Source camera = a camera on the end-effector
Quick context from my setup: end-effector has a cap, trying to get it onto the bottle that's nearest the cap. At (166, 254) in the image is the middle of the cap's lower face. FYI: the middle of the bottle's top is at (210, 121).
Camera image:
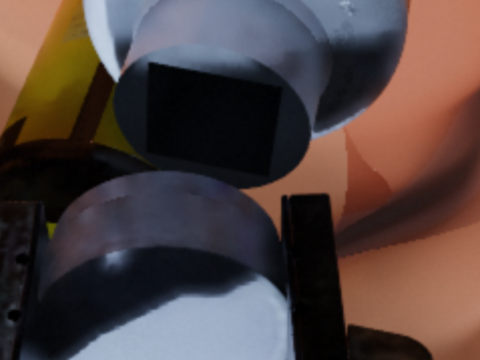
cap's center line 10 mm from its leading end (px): (165, 302)
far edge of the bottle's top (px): (191, 184)
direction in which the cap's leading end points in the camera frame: [0.02, -0.73, 0.68]
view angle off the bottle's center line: 47°
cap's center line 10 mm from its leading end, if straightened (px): (150, 304)
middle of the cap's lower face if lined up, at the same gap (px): (185, 204)
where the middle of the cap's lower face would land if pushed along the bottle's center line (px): (190, 173)

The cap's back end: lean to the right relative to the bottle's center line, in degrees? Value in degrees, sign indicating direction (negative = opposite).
12

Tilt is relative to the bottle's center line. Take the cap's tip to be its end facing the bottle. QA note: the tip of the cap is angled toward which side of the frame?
Left

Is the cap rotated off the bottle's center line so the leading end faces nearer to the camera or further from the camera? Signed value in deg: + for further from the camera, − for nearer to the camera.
7

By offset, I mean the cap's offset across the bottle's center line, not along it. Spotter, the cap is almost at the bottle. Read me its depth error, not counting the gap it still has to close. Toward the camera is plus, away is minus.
-13.5 mm

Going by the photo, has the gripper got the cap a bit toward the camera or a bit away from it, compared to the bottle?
A bit away from the camera, 13.5 mm.
